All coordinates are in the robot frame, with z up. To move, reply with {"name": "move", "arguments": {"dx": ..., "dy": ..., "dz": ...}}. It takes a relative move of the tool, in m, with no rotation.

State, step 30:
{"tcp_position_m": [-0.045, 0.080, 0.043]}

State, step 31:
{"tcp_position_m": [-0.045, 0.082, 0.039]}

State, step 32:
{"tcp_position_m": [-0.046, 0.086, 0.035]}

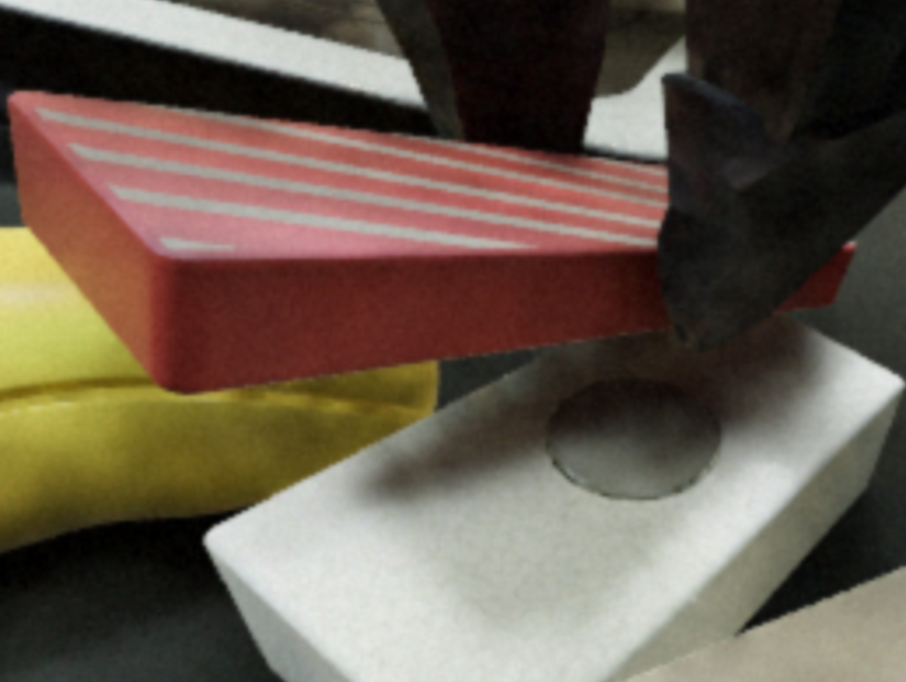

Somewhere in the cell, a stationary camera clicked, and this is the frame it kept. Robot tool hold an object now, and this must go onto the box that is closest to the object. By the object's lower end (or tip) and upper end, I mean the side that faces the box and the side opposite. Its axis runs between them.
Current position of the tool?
[-0.046, 0.086, 0.035]
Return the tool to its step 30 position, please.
{"name": "move", "arguments": {"dx": 0.001, "dy": -0.006, "dz": 0.008}}
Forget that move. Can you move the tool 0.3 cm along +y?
{"name": "move", "arguments": {"dx": 0.000, "dy": 0.003, "dz": 0.000}}
